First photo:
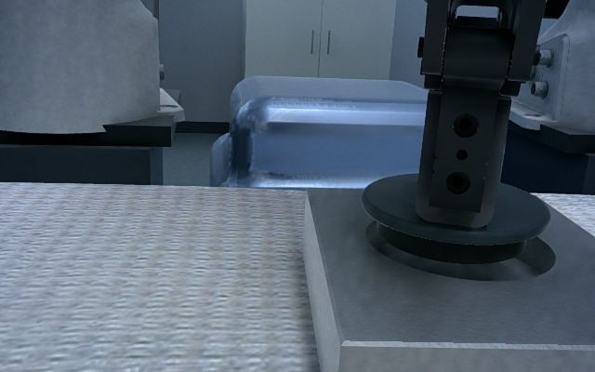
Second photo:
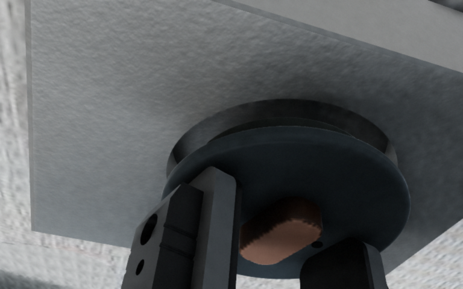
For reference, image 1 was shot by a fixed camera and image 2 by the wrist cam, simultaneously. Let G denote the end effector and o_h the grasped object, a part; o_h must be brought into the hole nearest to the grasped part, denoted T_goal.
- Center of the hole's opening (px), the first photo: (457, 241)
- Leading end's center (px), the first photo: (449, 233)
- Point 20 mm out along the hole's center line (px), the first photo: (464, 185)
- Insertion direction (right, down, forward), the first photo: [-0.05, 0.96, 0.28]
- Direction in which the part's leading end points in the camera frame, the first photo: [-0.03, 0.95, 0.30]
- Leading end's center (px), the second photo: (280, 183)
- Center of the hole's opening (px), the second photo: (279, 182)
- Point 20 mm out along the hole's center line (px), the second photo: (282, 247)
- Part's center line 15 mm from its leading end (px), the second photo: (282, 231)
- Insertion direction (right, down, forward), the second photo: [0.03, -0.74, 0.67]
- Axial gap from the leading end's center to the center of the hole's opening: 3.0 mm
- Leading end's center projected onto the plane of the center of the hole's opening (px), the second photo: (280, 174)
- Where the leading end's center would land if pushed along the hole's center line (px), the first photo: (448, 242)
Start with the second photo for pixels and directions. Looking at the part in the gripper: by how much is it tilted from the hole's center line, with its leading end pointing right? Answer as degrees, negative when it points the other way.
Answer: 0.5
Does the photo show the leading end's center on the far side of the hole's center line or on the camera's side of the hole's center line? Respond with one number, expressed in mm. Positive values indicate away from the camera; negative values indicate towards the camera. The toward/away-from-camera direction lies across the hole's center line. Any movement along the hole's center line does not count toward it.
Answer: -3.9
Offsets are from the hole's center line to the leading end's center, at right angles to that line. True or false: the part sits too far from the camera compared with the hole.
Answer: False
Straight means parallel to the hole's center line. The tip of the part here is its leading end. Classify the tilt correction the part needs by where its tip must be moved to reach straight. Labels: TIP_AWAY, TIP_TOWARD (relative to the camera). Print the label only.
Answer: TIP_TOWARD
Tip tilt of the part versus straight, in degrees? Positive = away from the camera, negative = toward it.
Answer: +1.6°
